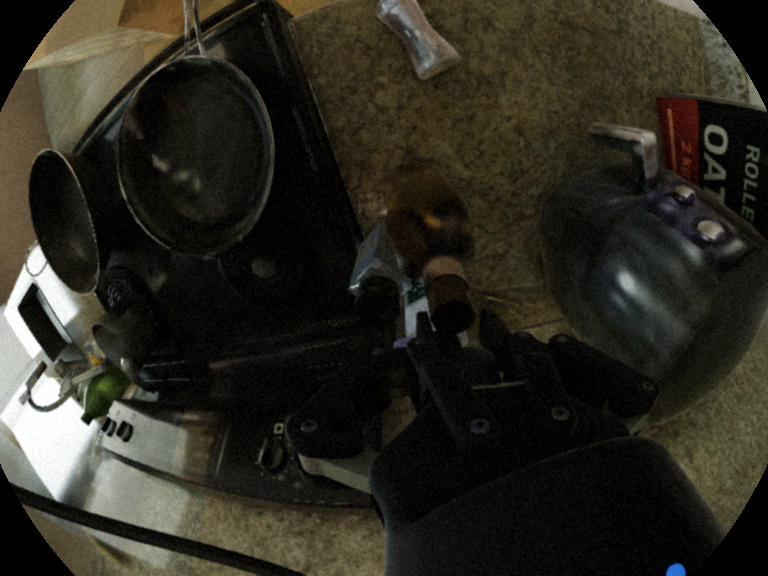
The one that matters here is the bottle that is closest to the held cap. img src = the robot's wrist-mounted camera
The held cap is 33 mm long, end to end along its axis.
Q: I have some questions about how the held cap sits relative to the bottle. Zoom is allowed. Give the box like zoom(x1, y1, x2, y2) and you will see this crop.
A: zoom(370, 280, 510, 420)
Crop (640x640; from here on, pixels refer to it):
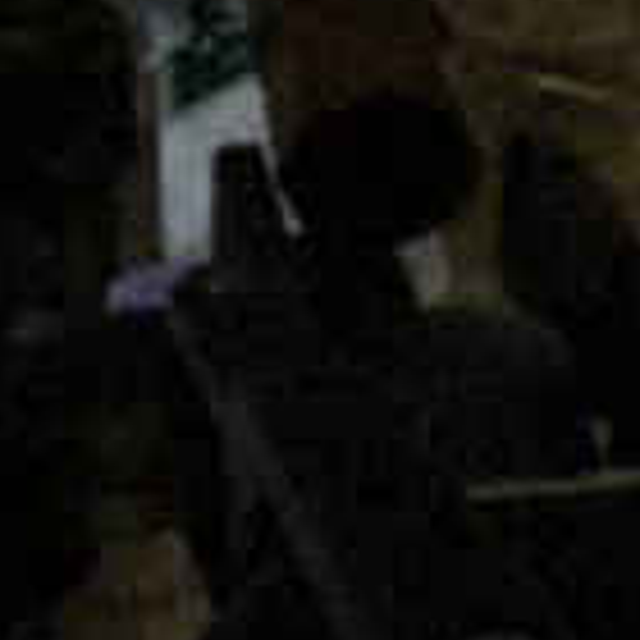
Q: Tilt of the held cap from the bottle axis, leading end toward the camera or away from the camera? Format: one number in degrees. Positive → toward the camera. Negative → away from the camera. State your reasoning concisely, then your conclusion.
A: Leading end at x=434, y=388
10 mm back along its center line: x=450, y=462
If it were straight, that would be at x=449, y=458
The difference has a component of 4.3 px away from the camera
At about 5.68 px/mm, that's 4.3 / 5.68 = 0.8 mm
Its tail end leans asin(0.8 / 10) = 5° that way, so its leading end points toward the camera
So: 5
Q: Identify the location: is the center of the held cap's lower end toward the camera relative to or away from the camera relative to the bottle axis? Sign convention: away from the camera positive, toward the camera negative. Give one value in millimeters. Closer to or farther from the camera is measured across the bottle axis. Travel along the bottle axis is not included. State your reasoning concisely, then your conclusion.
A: Leading end at x=434, y=388, bottle at x=382, y=175
Gap along the axis ≈ 25.7 mm
Pushed straight on, it lands at x=400, y=236
Its miss has a component of 63.4 px away from the camera
Scale that way ≈ 6.13 px/mm
Offset = 63.4 / 6.13 = 10.3 mm
So: 10.3
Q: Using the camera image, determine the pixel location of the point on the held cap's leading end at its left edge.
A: x=299, y=419
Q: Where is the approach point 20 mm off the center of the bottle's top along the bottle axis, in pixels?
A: x=409, y=290
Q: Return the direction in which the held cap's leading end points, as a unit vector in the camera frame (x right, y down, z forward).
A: [0.02, -0.60, 0.80]
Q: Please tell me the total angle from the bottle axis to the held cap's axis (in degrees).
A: 4
